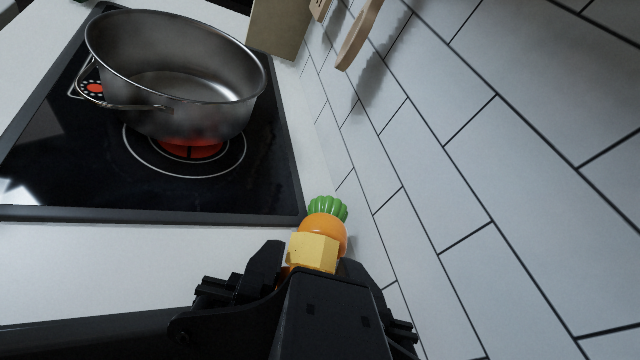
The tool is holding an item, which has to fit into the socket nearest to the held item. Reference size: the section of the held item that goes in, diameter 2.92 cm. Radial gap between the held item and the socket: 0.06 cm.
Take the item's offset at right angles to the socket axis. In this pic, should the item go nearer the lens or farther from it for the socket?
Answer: Farther
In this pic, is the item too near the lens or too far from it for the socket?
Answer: Too near
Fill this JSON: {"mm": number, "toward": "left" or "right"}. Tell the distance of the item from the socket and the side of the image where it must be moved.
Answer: {"mm": 3.6, "toward": "right"}
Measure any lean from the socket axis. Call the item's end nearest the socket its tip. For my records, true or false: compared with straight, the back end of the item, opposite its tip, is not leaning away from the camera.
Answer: False
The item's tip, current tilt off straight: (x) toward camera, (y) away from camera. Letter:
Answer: x
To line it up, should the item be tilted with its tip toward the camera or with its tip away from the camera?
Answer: Tilt it 21.6° with its tip away from the camera.
